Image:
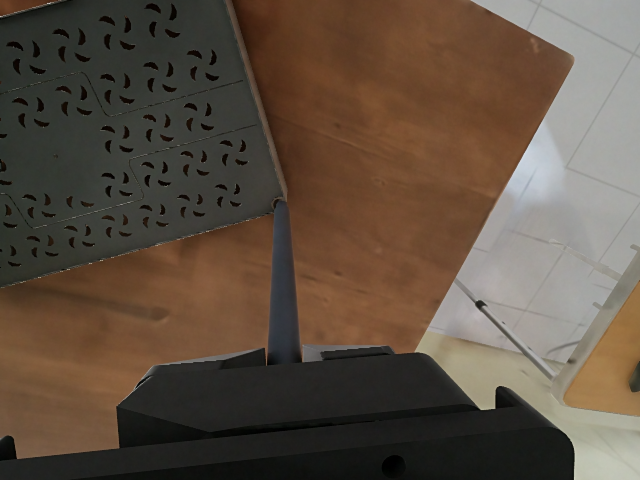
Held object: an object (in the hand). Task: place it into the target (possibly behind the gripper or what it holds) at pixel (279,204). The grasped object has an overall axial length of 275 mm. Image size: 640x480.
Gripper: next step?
Shift the object 2.9 mm to the left and 1.5 mm toward the viewer. Then slide it straight in.
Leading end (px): [282, 206]
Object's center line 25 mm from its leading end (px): [282, 214]
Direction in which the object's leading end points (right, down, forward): [-0.11, -0.40, 0.91]
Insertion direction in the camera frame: [-0.11, -0.39, 0.91]
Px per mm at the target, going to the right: 1.0
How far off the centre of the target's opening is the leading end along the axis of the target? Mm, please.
Can't tell exactly from this far: about 0 to 21 mm. A closer look would settle it.
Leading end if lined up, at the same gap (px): [279, 204]
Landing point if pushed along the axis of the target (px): [282, 206]
